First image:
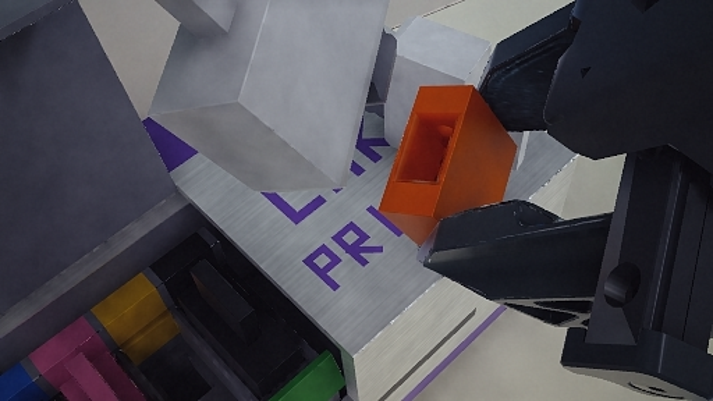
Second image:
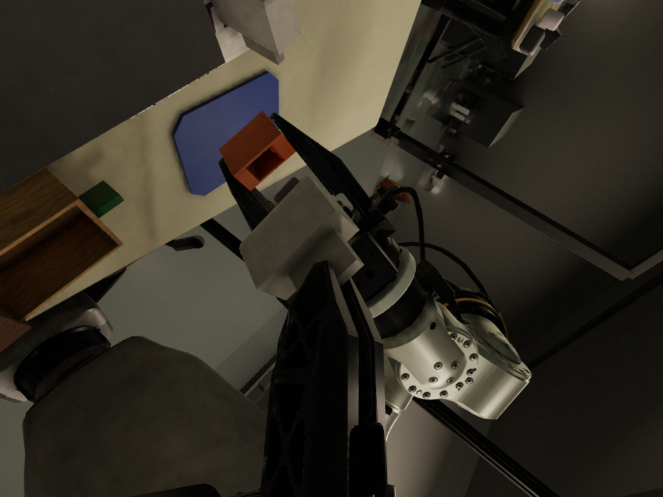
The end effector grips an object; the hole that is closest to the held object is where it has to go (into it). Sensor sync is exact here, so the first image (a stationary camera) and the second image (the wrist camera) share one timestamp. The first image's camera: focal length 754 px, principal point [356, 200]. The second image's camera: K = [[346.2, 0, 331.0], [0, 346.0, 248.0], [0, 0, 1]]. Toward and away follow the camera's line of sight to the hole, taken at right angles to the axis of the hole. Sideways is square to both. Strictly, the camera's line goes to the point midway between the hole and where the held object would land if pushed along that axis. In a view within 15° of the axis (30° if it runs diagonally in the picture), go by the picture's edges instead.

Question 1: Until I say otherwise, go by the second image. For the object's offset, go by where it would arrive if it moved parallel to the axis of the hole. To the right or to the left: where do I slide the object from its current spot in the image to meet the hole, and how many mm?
To the left, 2.0 mm
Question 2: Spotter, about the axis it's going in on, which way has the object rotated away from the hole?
Counterclockwise
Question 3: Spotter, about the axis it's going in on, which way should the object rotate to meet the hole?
Clockwise
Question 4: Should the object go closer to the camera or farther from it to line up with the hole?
Closer
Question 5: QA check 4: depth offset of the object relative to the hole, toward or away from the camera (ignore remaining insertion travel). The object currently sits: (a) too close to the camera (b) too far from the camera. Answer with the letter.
b
